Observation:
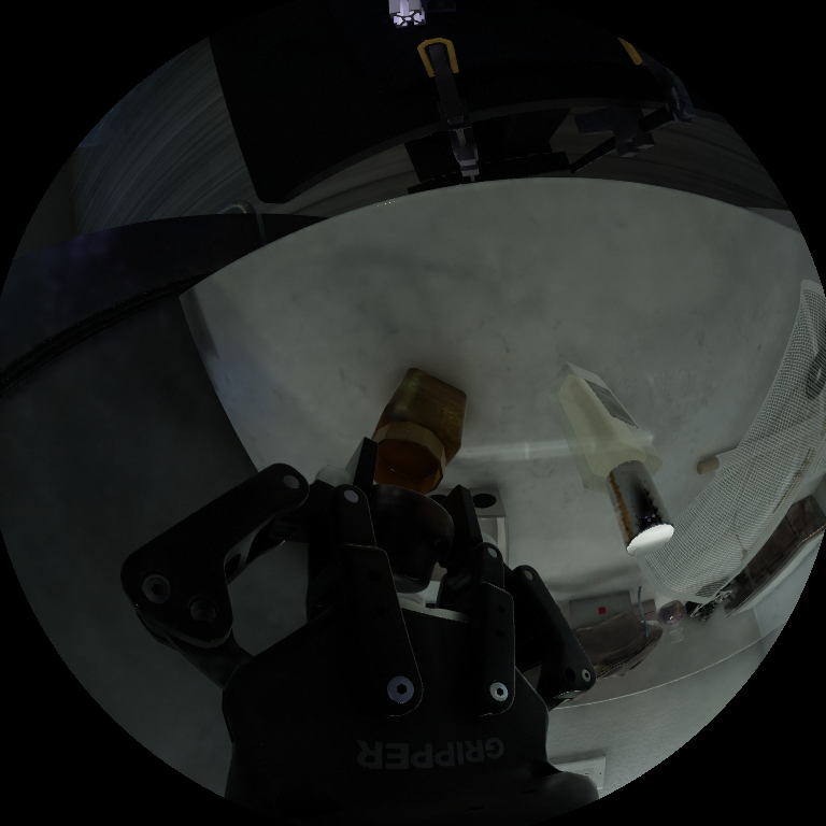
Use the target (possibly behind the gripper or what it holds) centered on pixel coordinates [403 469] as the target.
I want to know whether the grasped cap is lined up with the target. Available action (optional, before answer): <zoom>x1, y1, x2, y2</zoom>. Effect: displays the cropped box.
<zoom>340, 400, 520, 580</zoom>
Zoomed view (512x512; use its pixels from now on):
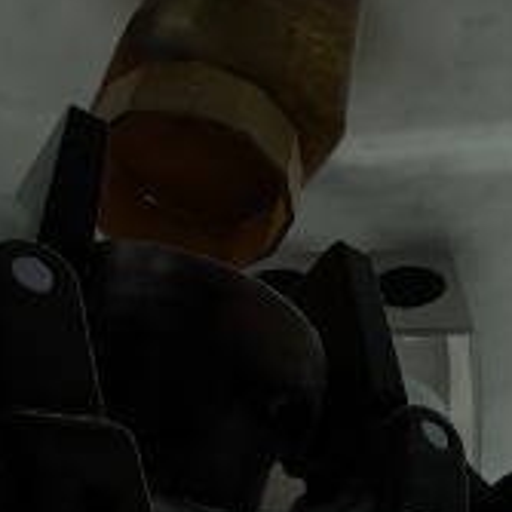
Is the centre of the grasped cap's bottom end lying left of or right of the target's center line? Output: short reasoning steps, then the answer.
Leading end at [176, 324], target at [181, 199]
Gap along the axis ≈ 24.4 mm
Pushed straight on, it lands at [207, 214]
Its miss has a component of 30.1 px right
Scale that way ≈ 5.88 px/mm
Offset = 30.1 / 5.88 = 5.1 mm
Answer: Right
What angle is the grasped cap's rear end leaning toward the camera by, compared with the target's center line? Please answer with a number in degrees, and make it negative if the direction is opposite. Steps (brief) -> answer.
Leading end at [176, 324]
20 mm back along its center line: [141, 441]
If it were straight, that would be at [144, 435]
The difference has a component of 7.7 px away from the camera
At about 3.39 px/mm, that's 7.7 / 3.39 = 2.3 mm
Its rear end leans asin(2.3 / 20) = 7° that way, so its leading end points toward the camera
Answer: -7
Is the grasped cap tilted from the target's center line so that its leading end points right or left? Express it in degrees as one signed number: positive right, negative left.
0
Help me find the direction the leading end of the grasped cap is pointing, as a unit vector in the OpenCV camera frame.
[0.22, -0.61, 0.76]
